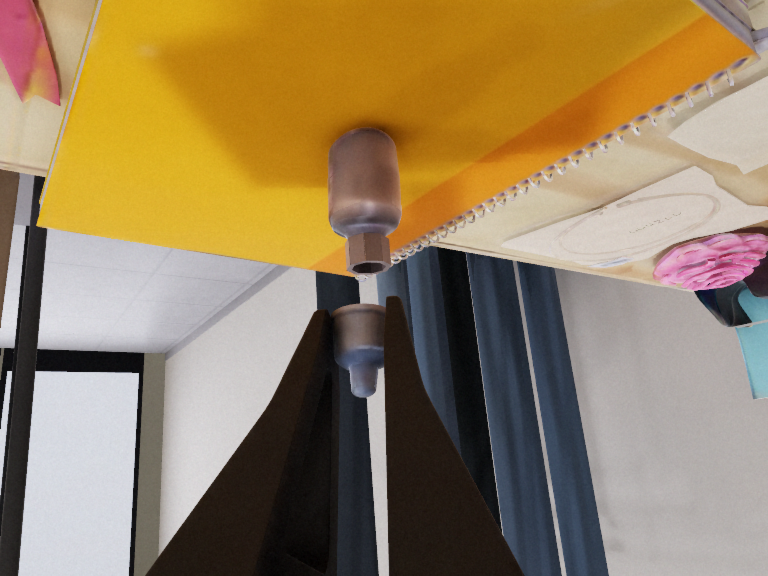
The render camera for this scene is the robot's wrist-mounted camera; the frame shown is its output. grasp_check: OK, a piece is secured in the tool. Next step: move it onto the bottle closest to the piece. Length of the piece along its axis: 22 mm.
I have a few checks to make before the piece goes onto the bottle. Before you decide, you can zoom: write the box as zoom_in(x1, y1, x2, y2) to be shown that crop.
zoom_in(230, 180, 440, 390)
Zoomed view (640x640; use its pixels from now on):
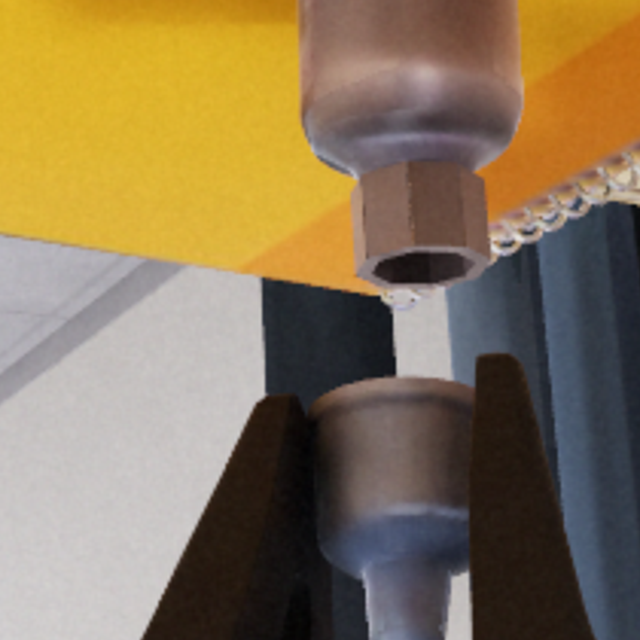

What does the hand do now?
Swing the piece's rear end 2.2° to the right and 12.0° further from the camera, pivoting on its leading end. Shift the piece 2.9 mm to the right and 3.4 mm further from the camera. Then push it straight on.
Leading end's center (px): (401, 416)
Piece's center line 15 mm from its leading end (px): (405, 575)
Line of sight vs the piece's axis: 63.8°
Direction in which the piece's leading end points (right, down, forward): [-0.04, -0.87, 0.49]
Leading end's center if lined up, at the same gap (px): (434, 423)
